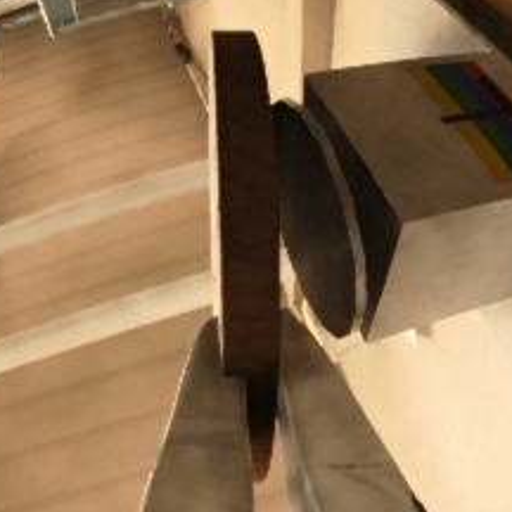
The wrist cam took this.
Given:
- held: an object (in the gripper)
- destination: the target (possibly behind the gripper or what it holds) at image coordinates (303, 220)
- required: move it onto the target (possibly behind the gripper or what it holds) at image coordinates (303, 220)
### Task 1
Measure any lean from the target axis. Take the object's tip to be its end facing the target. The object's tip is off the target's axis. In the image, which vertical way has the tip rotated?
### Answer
Down
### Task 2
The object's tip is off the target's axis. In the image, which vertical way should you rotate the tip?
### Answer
Up
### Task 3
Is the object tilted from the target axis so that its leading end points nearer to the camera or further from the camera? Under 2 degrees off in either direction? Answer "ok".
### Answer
nearer
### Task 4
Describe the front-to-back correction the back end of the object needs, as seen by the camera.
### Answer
Leaning toward the camera
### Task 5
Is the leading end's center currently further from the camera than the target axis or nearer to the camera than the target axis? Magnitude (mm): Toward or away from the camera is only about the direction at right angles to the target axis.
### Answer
Can't tell exactly from this view: somewhere between 9.0 mm nearer and 3.0 mm further. A closer look or another angle would help.
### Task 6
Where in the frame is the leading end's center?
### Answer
(249, 256)
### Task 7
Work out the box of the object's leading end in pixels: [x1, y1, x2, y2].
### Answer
[236, 31, 280, 483]
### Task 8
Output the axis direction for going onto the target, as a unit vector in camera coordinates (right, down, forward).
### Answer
[0.95, -0.29, 0.05]
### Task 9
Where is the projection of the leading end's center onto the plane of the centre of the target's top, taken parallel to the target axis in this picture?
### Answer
(308, 240)
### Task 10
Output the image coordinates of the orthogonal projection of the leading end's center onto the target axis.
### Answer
(244, 236)
